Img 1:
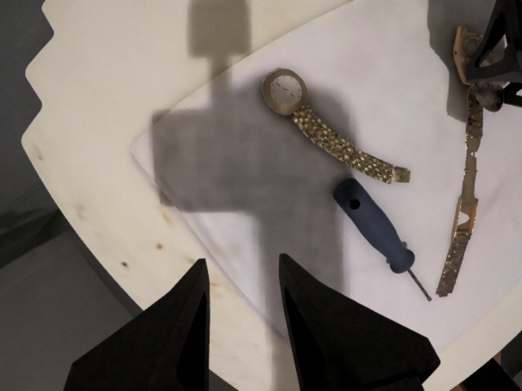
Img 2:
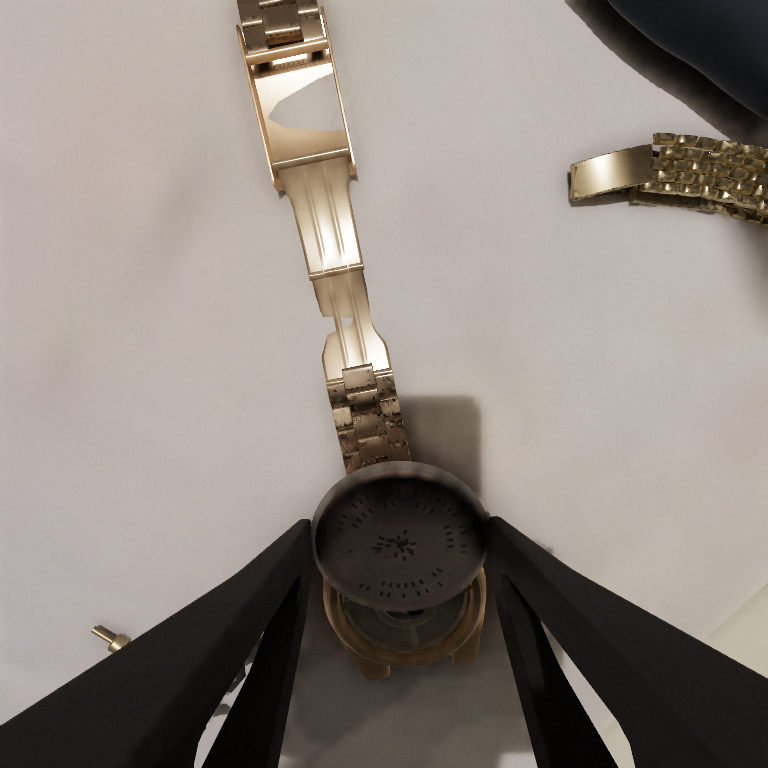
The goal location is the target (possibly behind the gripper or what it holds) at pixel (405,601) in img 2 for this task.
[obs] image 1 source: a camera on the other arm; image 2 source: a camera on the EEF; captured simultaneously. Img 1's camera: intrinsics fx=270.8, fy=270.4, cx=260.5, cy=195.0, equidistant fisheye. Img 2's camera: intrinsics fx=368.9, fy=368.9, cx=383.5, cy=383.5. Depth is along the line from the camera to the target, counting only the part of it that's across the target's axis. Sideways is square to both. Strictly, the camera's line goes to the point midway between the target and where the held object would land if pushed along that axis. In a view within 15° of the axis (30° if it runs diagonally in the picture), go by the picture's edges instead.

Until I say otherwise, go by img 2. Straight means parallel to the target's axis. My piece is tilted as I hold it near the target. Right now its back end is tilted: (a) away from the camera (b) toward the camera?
a
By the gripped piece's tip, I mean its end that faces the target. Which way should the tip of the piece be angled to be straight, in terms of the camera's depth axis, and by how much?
Away from the camera, 9°
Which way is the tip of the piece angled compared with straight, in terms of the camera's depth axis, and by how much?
Toward the camera, 9°
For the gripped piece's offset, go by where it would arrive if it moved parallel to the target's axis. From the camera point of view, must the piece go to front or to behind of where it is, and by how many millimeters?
To behind, 28 mm
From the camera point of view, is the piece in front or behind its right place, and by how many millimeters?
In front, 28 mm
